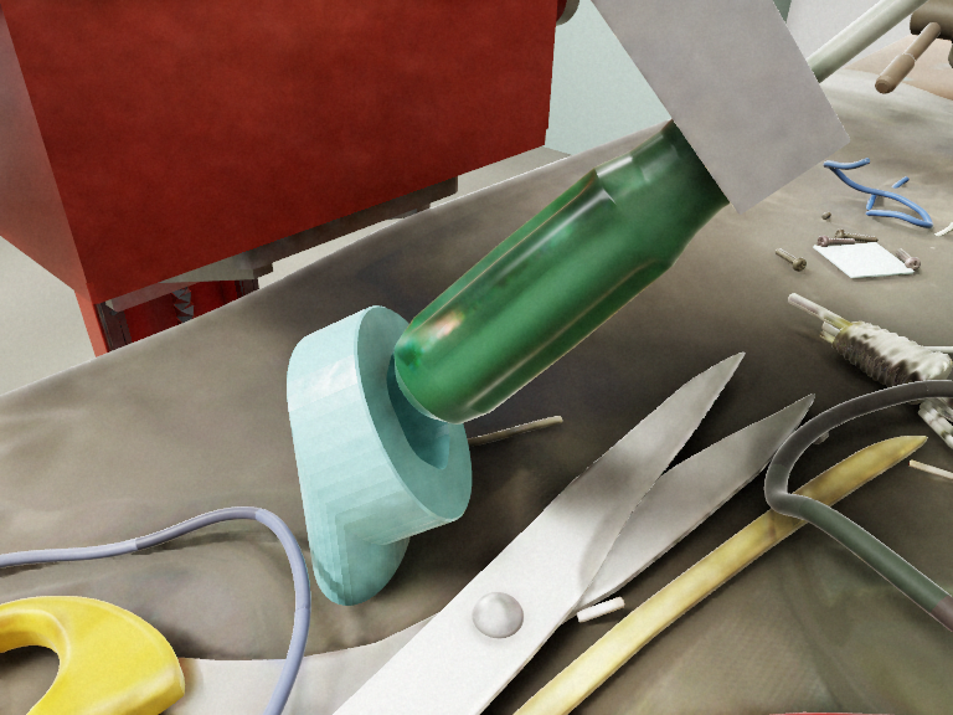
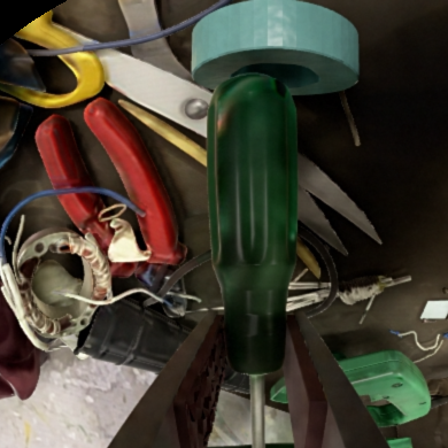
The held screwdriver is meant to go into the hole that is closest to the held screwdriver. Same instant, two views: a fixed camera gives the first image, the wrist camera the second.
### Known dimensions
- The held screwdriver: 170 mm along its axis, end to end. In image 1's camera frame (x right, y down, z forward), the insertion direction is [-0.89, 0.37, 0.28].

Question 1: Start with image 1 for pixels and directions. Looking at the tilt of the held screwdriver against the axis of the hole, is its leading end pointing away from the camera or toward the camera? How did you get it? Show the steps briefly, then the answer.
If it were straight, the held screwdriver would be seen about 69° from end-on
It's seen about 62° from end-on
Its back end leans 69 - 62 = 7° toward the camera, so its leading end points away from the camera
So: away
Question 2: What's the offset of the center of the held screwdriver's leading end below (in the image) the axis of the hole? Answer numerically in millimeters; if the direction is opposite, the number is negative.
-4.1
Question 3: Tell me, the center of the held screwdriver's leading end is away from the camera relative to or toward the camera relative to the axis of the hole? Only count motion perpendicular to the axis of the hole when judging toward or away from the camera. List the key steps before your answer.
Image 1: leading end at [416, 393], hole at [420, 409]
Image 2: leading end at [251, 82], hole at [275, 77]
Let g be the gap along the axis, d the offset away from image 1's camera, and s the offset downward in image 1
s ≈ -4.1 mm
In image 1 it looks 0.6 mm out along the axis: 0.93 g + 0.37 d = 0.6
In image 2 it looks -7.3 mm across the axis (right is positive): 0.83 d - 0.56 s = -7.3
Solving: g = 5.2 mm, d = -11.6 mm
So: toward
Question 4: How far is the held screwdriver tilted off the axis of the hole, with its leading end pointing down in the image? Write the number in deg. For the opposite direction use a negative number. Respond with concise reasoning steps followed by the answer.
Leading end at [416, 393]
50 mm back along its center line: [582, 258]
If it were straight, that would be at [617, 310]
The difference has a component of 59.5 px up in the image
At about 4.74 px/mm, that's 59.5 / 4.74 = 12.6 mm
Its back end leans asin(12.6 / 50) = 15° that way, so its leading end points down in the image
So: 15
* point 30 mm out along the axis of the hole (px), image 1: [528, 366]
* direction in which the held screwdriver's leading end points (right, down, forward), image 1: [-0.72, 0.58, 0.39]
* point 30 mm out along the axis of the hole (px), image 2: [274, 150]
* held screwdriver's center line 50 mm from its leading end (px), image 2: [253, 219]
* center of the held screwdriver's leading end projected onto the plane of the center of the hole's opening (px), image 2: [251, 68]
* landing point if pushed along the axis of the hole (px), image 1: [397, 401]
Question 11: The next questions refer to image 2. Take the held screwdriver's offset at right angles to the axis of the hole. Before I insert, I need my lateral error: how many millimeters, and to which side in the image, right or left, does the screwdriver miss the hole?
7.7 mm, left
